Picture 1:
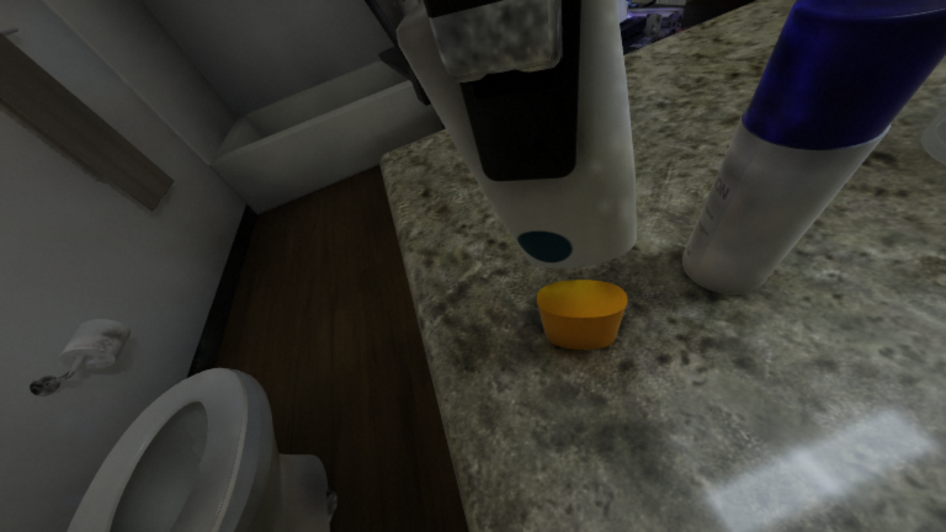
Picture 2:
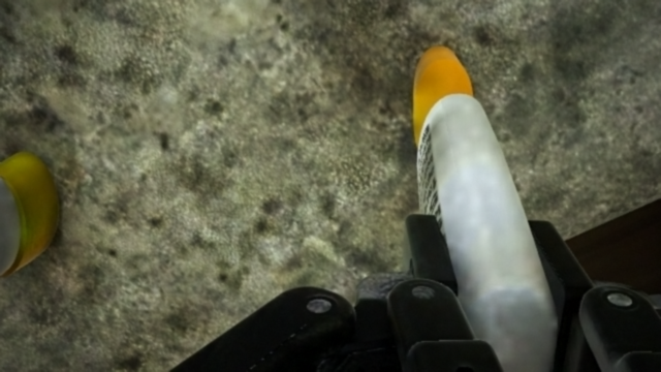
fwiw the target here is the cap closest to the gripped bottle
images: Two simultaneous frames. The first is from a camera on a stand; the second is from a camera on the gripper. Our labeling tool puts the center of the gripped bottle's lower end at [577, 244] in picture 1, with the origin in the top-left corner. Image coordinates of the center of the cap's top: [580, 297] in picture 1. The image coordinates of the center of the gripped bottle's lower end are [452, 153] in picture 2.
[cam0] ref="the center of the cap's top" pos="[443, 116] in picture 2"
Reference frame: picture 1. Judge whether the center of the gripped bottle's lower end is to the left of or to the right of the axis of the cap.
Left
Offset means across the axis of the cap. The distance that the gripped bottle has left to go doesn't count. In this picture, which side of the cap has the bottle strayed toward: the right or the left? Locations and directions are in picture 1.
It has strayed toward the left.
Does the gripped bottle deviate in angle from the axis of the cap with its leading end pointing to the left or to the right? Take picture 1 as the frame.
Right
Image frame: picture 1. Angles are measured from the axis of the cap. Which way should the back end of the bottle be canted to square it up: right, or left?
It should be canted right.
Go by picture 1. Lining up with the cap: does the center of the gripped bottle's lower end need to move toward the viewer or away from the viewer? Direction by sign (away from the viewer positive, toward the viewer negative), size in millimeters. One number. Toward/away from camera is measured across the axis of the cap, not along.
+0.4
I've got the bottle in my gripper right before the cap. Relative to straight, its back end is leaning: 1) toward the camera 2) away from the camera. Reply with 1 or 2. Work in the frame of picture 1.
1
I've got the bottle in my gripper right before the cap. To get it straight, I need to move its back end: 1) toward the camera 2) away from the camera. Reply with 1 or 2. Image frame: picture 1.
2
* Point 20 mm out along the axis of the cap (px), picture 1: [580, 270]
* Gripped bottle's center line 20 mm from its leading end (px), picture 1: [563, 206]
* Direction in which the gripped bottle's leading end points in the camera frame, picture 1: [0.45, 0.57, 0.69]
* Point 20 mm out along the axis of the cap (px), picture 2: [447, 132]
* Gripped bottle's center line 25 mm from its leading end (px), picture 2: [463, 202]
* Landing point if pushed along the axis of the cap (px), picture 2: [444, 120]
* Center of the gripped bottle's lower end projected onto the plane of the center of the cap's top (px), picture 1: [576, 298]
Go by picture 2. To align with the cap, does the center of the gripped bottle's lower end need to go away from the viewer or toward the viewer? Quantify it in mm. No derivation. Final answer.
1.6 mm toward
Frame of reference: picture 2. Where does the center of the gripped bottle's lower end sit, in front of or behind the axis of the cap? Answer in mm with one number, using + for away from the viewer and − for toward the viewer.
+1.6
